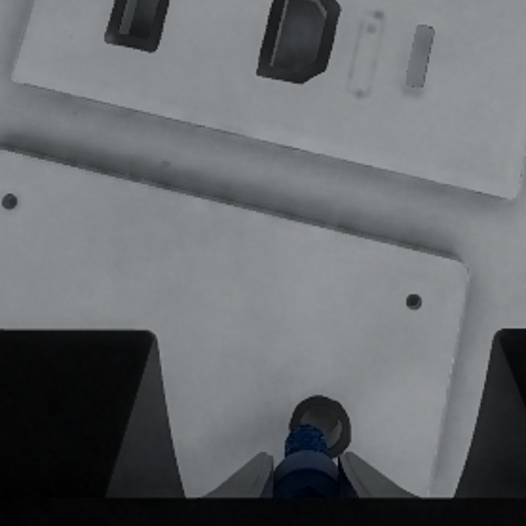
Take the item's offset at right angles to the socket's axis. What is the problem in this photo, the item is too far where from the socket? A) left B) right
A
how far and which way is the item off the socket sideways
3.0 mm left
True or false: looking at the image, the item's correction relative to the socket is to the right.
True
